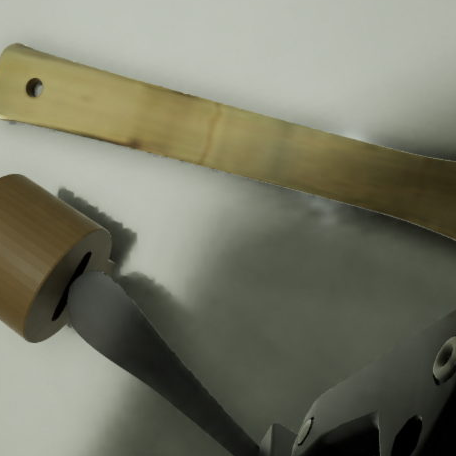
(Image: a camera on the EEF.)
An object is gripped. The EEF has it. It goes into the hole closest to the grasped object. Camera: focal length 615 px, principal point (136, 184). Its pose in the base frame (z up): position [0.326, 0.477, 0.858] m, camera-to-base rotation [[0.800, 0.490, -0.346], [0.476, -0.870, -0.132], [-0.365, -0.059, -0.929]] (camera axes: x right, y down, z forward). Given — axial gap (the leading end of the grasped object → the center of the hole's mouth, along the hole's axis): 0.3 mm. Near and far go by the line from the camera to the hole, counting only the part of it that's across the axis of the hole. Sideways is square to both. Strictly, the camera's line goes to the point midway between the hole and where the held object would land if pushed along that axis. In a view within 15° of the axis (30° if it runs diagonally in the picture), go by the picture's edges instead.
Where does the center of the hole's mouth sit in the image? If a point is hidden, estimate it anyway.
(71, 286)
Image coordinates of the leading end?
(72, 286)
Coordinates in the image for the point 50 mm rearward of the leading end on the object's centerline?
(176, 381)
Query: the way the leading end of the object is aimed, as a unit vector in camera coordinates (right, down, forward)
[-0.65, -0.44, 0.62]
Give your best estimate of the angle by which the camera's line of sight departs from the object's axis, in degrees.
53°
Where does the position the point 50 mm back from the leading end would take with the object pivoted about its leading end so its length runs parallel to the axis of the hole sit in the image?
(197, 376)
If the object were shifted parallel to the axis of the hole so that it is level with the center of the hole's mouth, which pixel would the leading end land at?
(71, 285)
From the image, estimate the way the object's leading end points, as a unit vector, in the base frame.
[-0.95, -0.01, -0.31]
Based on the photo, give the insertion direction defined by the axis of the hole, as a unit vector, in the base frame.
[-1.00, 0.00, 0.00]
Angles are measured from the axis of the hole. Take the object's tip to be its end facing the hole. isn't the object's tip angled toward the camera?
no
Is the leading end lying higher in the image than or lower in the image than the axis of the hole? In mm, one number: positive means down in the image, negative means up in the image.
-0.4
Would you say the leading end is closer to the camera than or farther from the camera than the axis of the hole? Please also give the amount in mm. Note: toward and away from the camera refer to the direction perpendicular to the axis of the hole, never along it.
Closer, 0.2 mm
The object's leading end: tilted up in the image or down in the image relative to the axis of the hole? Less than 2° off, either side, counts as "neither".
Up
